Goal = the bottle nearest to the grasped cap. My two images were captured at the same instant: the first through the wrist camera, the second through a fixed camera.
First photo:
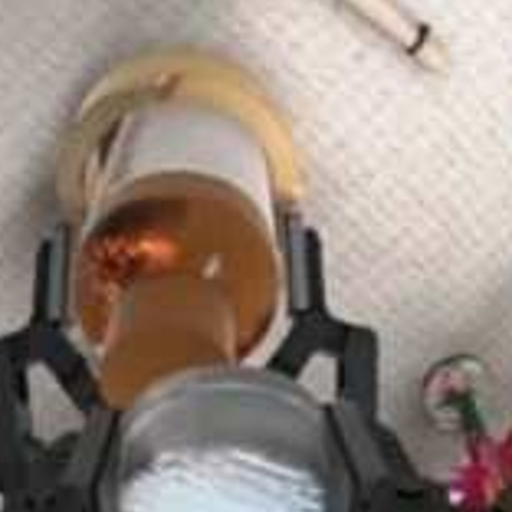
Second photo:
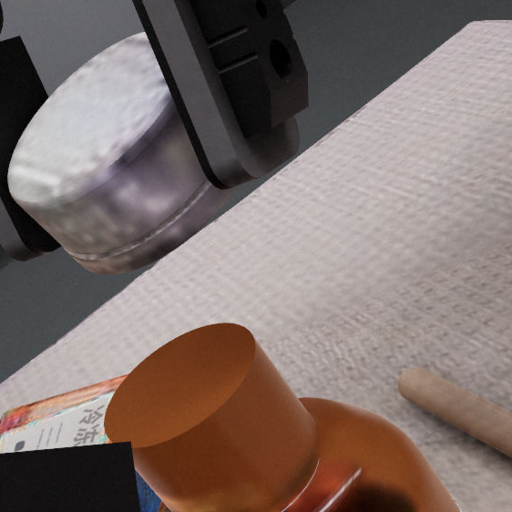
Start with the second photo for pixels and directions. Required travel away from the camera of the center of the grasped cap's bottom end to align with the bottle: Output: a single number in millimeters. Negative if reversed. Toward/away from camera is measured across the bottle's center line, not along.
-1.3
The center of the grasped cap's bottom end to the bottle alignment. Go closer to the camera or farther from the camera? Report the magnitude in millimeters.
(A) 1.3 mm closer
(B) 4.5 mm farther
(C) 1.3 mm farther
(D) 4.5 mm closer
A
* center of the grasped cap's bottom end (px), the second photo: x=162, y=184
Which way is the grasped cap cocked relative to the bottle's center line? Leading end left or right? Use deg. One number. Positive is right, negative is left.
+8
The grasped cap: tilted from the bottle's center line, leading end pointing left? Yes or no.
no
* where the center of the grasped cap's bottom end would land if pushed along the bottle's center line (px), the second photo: x=255, y=325
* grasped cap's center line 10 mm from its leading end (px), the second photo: x=127, y=146
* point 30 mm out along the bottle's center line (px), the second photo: x=91, y=263
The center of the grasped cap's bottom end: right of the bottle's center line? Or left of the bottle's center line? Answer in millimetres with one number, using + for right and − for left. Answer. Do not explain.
+18.5
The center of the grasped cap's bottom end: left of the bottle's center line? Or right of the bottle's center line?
right
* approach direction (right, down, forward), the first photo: [0.01, -0.46, 0.89]
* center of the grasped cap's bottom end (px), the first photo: x=223, y=429
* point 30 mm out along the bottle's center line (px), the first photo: x=162, y=464
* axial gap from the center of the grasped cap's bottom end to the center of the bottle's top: 34.0 mm
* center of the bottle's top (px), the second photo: x=178, y=382
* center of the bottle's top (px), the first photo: x=166, y=381
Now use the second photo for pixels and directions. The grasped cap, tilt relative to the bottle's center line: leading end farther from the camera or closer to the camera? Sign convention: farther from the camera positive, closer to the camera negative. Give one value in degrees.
+9
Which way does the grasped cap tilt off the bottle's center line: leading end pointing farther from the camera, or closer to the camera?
farther
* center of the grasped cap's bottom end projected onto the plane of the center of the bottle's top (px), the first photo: x=218, y=336
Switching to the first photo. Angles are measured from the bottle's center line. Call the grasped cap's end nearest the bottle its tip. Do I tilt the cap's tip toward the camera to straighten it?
No.
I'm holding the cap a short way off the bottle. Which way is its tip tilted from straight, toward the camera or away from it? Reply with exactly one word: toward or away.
toward
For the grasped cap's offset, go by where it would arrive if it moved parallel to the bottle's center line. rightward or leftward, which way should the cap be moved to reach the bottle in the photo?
leftward
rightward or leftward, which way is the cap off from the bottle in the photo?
rightward
